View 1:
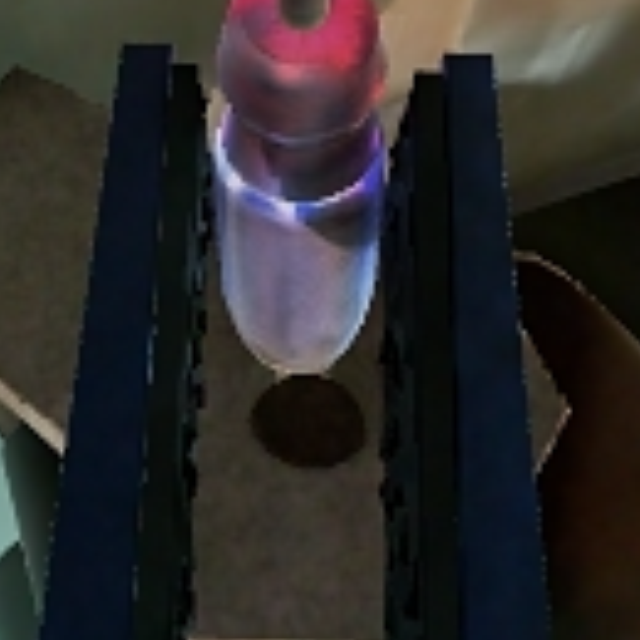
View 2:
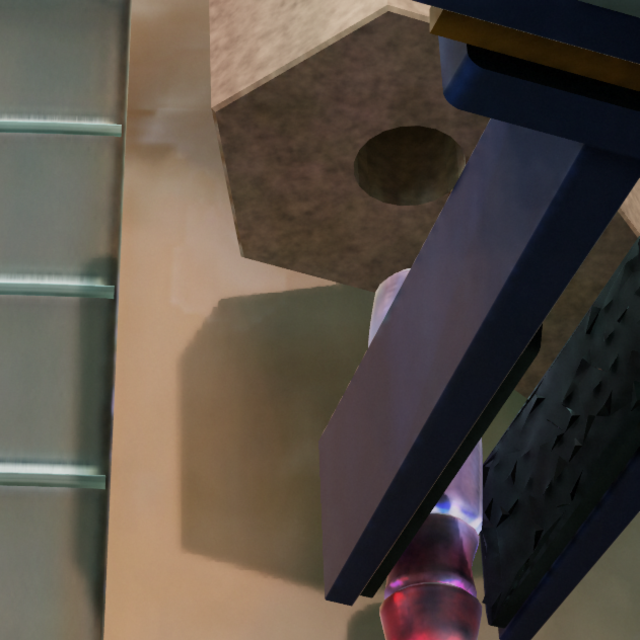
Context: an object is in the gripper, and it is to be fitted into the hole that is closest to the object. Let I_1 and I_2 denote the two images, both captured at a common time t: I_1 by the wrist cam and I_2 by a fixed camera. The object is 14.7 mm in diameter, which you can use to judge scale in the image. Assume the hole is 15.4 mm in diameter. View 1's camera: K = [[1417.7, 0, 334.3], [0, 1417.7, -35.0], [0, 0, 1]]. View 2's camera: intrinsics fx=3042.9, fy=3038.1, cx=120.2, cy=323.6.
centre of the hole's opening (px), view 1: (313, 398)
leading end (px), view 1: (297, 318)
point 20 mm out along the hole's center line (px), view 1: (320, 359)
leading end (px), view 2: (420, 288)
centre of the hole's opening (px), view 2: (409, 166)
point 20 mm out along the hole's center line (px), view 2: (418, 270)
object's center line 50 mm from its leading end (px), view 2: (430, 610)
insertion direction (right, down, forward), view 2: [0.01, -0.74, 0.68]
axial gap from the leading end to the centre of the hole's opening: 19 mm
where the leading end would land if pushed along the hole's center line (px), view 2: (412, 191)
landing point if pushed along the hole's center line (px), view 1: (293, 358)

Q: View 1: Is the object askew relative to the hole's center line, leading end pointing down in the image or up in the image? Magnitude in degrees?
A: down, 8°

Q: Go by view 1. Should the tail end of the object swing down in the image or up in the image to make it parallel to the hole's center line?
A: down

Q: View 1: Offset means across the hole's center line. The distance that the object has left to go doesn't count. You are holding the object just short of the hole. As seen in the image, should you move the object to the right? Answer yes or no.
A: Yes

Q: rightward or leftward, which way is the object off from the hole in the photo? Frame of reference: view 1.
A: leftward

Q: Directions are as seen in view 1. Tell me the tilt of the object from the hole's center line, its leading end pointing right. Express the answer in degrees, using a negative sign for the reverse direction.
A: +1

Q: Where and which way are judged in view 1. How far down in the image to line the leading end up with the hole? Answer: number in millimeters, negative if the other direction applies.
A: +4

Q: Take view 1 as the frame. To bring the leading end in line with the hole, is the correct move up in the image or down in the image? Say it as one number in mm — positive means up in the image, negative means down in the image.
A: -4
